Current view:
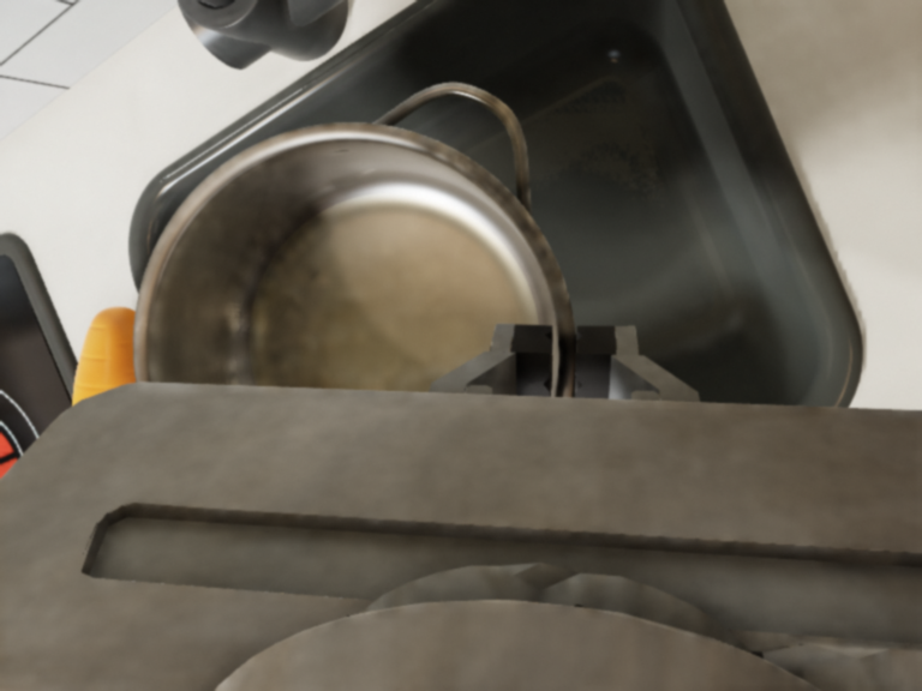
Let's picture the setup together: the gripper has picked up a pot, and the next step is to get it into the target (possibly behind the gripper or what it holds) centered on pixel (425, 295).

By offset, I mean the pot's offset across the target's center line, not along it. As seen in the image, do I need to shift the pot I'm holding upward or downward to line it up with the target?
upward
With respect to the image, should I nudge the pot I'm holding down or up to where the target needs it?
up
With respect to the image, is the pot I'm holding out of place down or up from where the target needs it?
down
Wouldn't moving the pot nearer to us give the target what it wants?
Yes
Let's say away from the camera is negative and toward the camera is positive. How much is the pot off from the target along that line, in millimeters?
-8.3 mm
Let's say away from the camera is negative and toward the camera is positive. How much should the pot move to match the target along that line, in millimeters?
+8.3 mm
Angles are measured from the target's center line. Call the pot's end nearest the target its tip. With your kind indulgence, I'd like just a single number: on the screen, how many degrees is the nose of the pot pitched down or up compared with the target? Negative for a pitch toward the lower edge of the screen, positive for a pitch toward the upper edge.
-2°
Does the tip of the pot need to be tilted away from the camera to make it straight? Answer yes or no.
no
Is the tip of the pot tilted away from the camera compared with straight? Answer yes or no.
yes
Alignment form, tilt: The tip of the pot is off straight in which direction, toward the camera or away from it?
The tip is off straight by 14° away from the camera.
